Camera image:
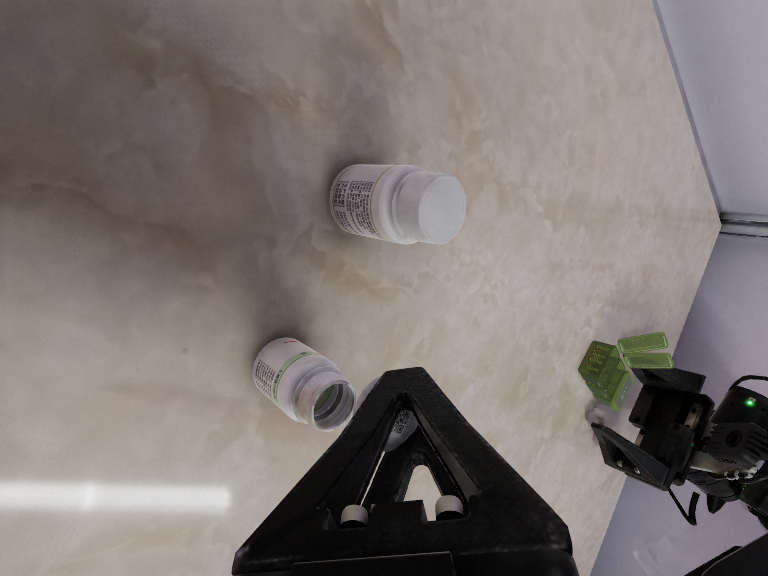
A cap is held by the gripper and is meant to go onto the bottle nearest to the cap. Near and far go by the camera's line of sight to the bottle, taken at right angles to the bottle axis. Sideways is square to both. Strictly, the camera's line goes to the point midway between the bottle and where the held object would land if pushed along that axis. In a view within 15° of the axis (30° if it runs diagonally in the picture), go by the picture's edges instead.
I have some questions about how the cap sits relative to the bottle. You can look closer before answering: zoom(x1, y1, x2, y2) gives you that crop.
zoom(270, 330, 410, 470)
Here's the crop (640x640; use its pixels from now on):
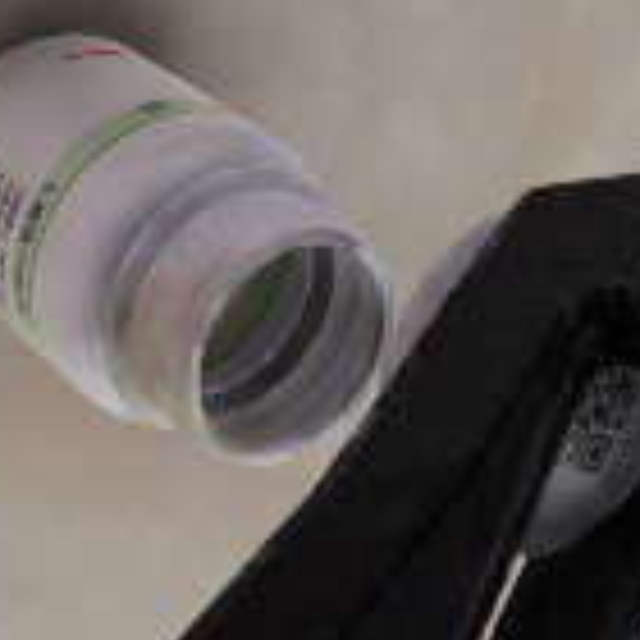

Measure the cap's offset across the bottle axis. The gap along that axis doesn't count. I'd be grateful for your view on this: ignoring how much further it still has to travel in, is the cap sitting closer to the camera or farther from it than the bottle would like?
farther

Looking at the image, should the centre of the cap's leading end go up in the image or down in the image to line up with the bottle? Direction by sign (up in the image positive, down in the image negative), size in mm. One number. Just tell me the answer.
-10.0

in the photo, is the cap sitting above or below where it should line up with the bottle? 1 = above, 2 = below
1

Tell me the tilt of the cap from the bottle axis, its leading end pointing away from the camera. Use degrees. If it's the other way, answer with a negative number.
-3.8

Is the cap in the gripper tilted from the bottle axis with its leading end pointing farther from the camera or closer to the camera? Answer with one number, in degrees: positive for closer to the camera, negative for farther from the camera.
3.8
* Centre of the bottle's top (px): (295, 350)
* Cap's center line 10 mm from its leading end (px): (581, 402)
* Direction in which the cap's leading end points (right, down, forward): [-0.67, -0.26, 0.70]
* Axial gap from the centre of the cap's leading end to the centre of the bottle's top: 18.6 mm
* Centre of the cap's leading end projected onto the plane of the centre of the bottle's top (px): (367, 259)
